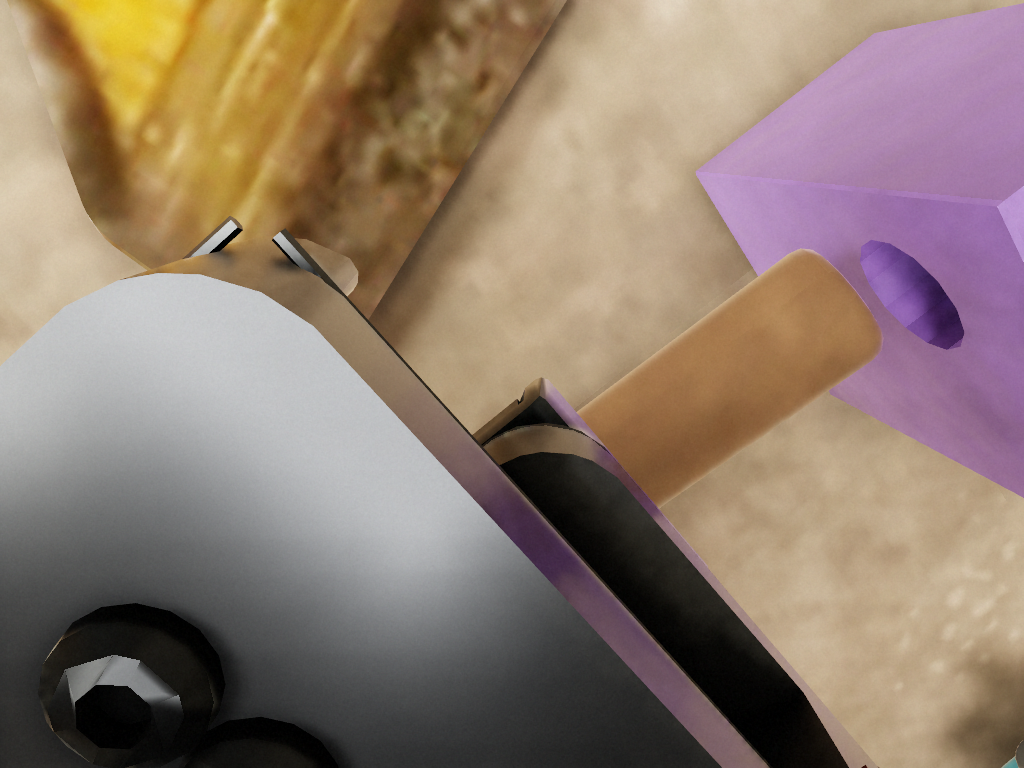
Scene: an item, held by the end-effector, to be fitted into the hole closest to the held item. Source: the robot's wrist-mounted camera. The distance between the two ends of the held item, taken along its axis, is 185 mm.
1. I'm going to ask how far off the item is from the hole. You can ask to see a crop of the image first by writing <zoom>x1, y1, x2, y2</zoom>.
<zoom>424, 0, 1024, 600</zoom>
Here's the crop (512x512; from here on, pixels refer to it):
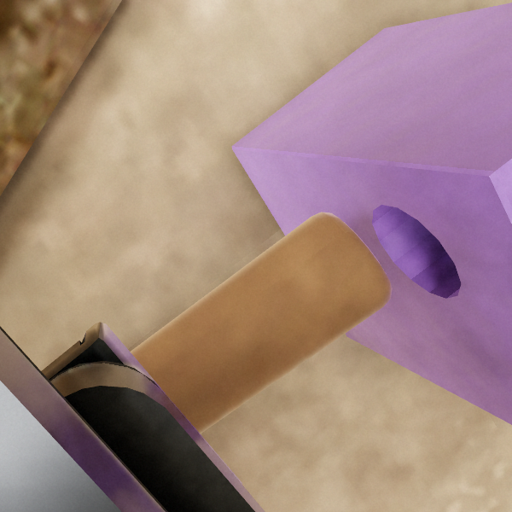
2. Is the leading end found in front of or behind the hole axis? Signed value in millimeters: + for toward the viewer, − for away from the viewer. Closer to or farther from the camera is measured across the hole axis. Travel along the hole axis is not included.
6.4
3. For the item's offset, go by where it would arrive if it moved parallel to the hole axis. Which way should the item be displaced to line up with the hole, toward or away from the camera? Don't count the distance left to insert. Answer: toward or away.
away
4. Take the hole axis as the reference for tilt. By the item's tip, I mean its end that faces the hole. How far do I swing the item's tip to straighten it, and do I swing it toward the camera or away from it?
11°, away from the camera
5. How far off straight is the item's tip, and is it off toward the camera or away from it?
11°, toward the camera
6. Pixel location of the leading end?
(362, 250)
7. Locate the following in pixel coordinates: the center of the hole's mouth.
(414, 252)
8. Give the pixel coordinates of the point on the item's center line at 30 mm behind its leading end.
(212, 356)
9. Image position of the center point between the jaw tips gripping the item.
(47, 459)
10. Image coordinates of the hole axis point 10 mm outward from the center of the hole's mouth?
(367, 287)
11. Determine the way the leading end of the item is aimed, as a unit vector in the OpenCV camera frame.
[0.78, -0.59, -0.22]
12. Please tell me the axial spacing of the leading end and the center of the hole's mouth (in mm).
8.6 mm
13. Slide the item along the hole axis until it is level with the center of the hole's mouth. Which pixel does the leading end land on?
(405, 217)
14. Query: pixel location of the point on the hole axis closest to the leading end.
(373, 282)
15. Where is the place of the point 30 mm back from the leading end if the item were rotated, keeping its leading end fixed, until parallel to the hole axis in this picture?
(216, 361)
